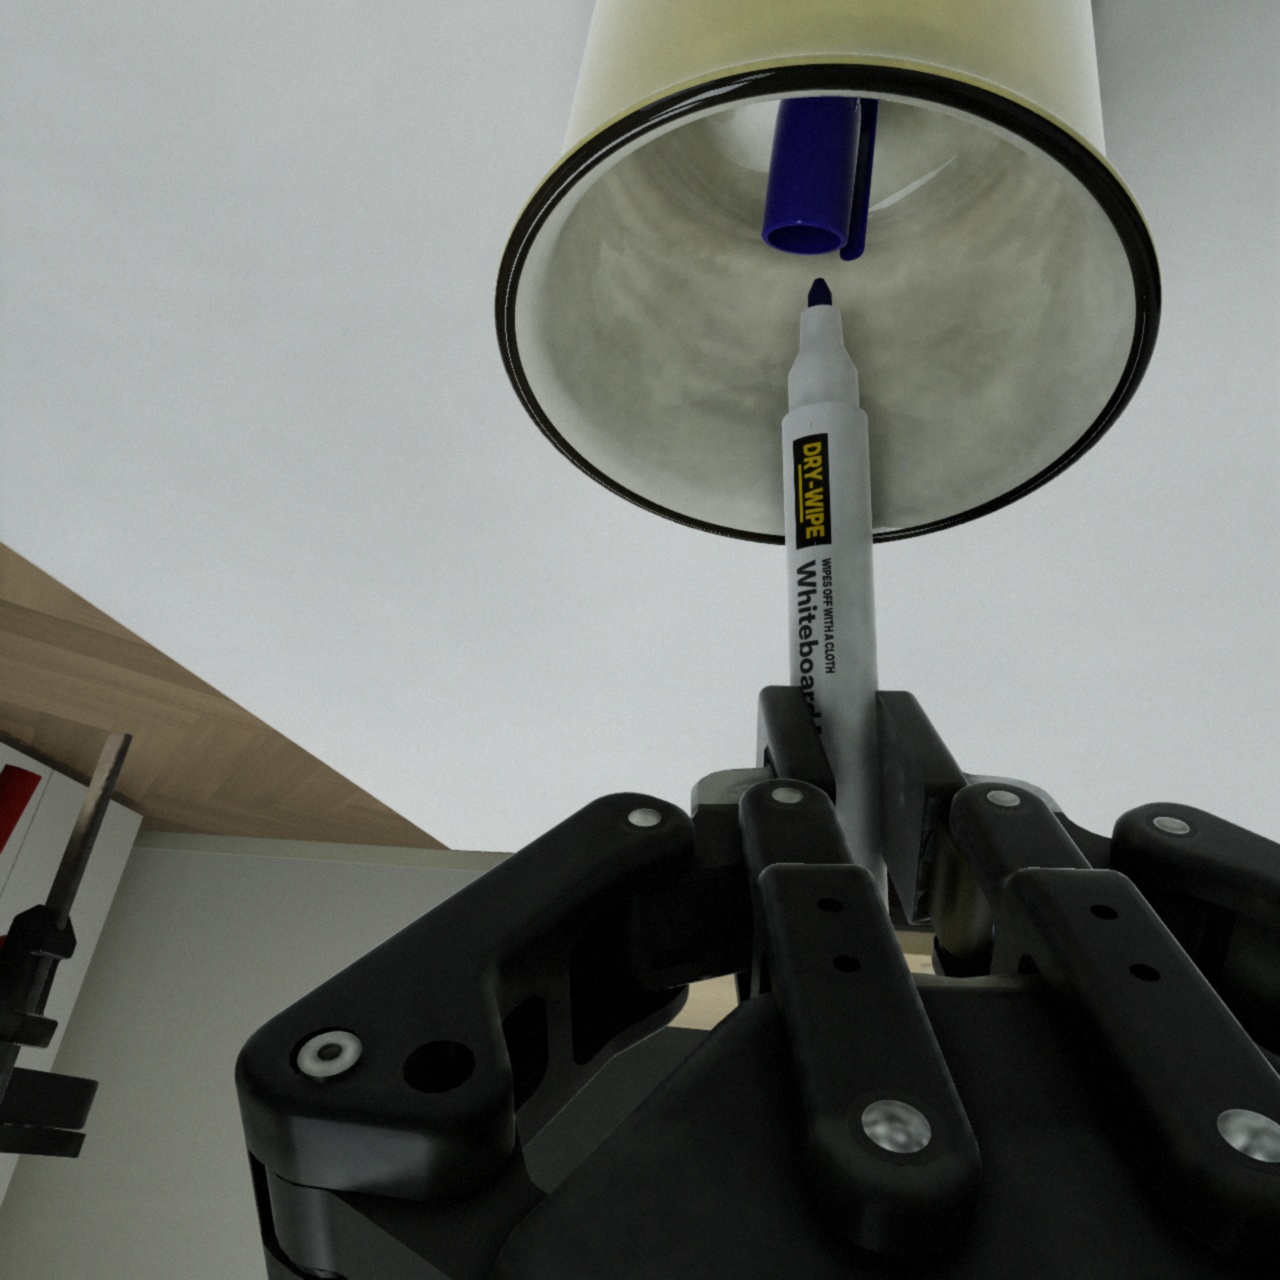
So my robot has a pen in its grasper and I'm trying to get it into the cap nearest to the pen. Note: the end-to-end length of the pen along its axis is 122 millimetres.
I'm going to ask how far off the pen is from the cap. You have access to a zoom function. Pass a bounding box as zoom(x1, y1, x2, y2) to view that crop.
zoom(710, 190, 930, 410)
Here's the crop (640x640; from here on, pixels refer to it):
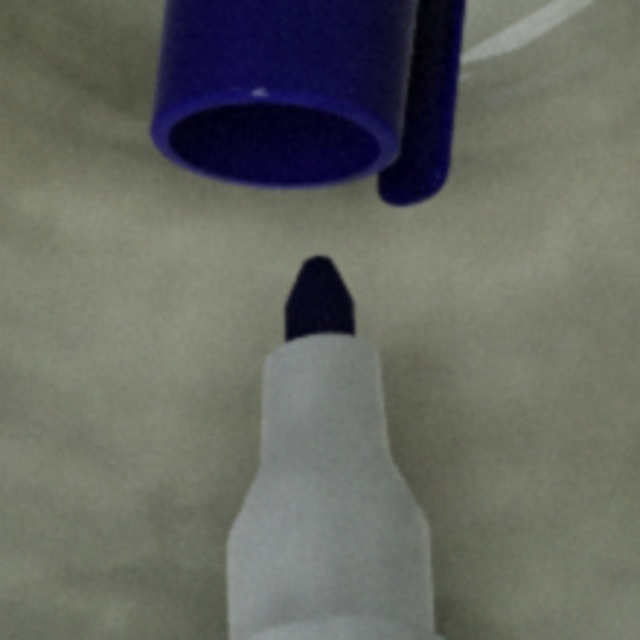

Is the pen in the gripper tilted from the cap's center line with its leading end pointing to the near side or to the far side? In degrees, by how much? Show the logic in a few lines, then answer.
If it were straight, the pen would be seen about 71° from end-on
It's seen about 58° from end-on
Its back end leans 71 - 58 = 13° to the near side, so its leading end points to the far side
=> Far side, 13°

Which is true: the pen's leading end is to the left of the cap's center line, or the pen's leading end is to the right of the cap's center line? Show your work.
Leading end at [317, 257], cap at [273, 144]
Gap along the axis ≈ 5.3 mm
Pushed straight in, it lands at [327, 175]
Its miss has a component of 56.8 px right
Scale that way ≈ 15.96 px/mm
Offset = 56.8 / 15.96 = 3.6 mm
=> Right

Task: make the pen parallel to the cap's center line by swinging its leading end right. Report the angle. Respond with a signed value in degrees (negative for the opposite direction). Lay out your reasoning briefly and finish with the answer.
Leading end at [317, 257]
20 mm back along its center line: [327, 545]
If it were straight, that would be at [280, 570]
The difference has a component of 43.3 px right
At about 15.95 px/mm, that's 43.3 / 15.95 = 2.7 mm
Its back end leans asin(2.7 / 20) = 8° that way, so its leading end points left
=> +8

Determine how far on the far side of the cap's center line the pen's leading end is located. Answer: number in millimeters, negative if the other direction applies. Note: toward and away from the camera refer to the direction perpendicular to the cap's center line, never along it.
+4.5

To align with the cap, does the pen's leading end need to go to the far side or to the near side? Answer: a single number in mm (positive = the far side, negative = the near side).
-4.5
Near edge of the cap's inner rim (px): [277, 103]
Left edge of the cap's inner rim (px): [167, 137]
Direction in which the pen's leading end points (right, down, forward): [0.01, -0.98, 0.22]
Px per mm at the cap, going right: 16.1
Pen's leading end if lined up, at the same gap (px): [263, 229]
